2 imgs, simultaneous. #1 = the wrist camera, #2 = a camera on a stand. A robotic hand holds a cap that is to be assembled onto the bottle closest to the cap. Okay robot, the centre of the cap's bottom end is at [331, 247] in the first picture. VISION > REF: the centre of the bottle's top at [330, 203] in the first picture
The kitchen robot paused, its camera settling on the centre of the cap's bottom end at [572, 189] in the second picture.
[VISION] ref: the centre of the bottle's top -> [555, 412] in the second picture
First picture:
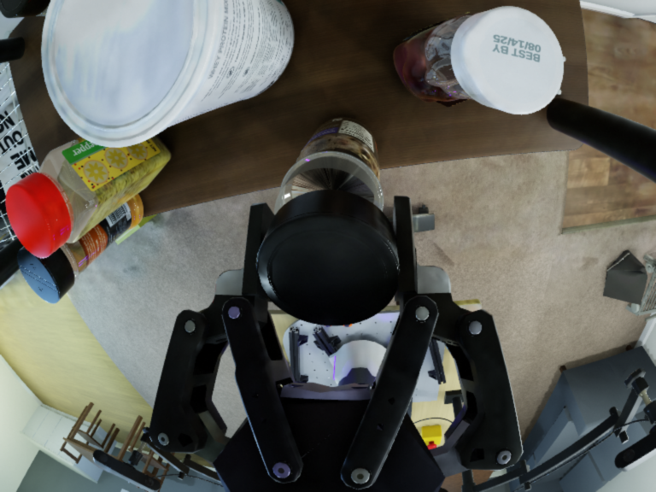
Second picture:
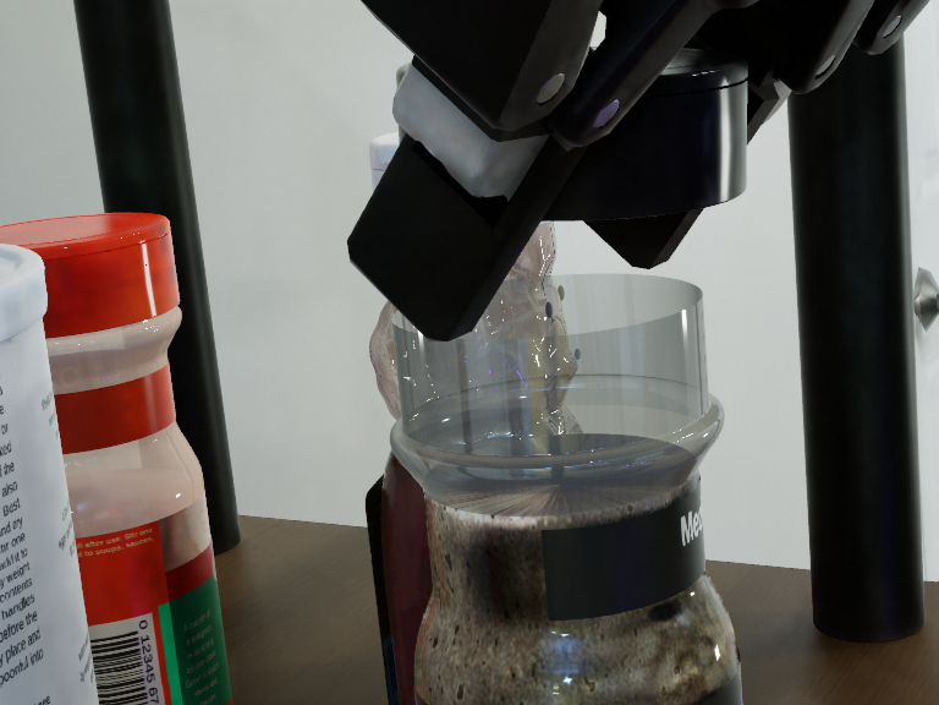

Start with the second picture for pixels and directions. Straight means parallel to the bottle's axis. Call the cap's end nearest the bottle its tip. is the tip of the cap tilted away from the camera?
yes
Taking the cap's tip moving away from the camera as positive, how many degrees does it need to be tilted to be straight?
-2°
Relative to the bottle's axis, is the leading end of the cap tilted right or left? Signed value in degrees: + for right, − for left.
-3
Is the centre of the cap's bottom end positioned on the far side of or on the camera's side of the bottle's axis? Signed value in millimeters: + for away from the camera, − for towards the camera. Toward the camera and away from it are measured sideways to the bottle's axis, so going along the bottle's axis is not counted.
0
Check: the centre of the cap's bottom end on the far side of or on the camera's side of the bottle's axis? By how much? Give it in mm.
0 mm
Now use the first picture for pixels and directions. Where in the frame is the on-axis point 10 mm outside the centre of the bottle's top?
[328, 212]
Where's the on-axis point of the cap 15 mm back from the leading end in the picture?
[327, 272]
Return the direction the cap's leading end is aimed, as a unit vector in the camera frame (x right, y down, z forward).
[0.10, -0.58, 0.81]
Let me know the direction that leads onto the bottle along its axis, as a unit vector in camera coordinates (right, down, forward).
[0.10, -0.52, 0.85]
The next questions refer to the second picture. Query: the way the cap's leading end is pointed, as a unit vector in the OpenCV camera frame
[0.03, 0.97, 0.26]
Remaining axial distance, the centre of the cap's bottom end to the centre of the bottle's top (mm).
34 mm
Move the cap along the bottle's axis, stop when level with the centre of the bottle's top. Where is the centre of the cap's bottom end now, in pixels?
[589, 408]
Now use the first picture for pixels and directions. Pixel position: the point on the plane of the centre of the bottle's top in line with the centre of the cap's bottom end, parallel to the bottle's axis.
[337, 211]
